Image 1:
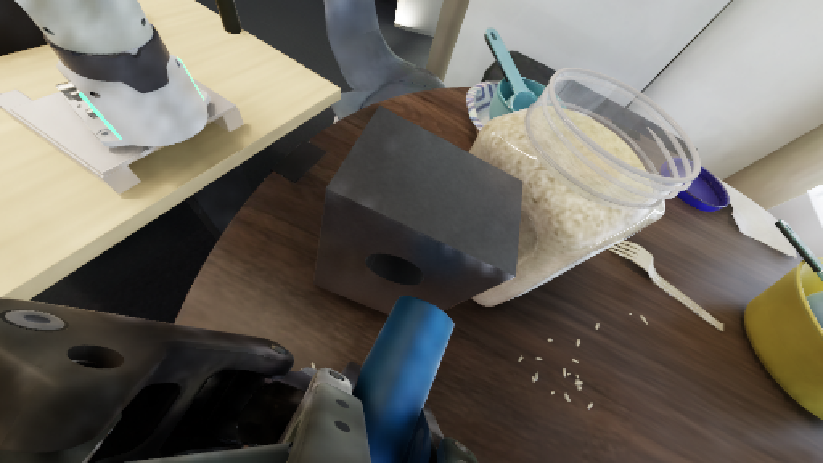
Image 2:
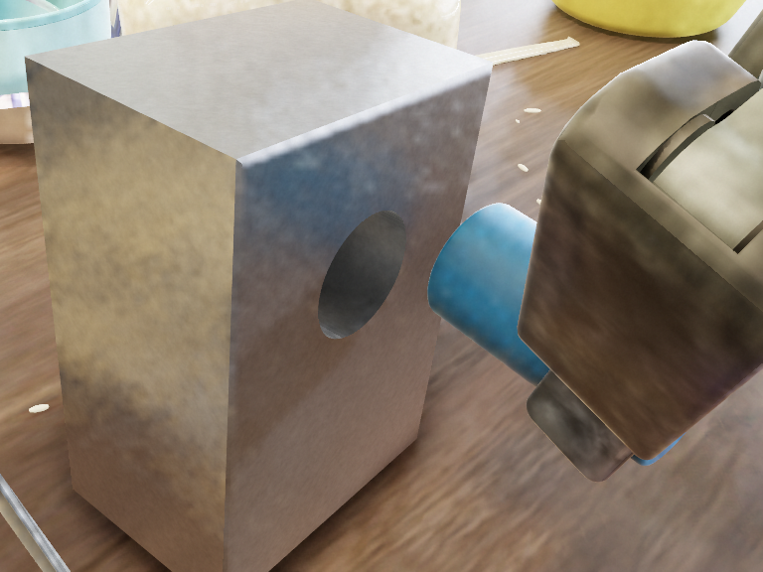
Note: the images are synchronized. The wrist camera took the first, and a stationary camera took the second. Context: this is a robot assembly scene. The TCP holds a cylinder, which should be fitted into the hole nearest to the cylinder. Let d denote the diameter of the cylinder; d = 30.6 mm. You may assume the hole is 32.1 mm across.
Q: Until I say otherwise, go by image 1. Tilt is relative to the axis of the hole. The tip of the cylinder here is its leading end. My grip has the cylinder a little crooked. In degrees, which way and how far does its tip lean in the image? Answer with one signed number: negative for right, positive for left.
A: -10°
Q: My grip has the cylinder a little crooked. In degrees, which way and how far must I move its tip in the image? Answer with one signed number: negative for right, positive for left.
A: 10°
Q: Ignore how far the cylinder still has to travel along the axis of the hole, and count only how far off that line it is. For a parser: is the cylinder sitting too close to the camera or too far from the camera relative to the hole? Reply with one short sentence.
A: It is too far from the camera.
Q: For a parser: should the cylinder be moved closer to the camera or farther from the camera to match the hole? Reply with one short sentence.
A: It should be moved closer to the camera.
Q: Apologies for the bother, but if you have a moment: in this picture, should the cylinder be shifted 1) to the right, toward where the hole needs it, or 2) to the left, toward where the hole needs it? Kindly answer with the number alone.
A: 2
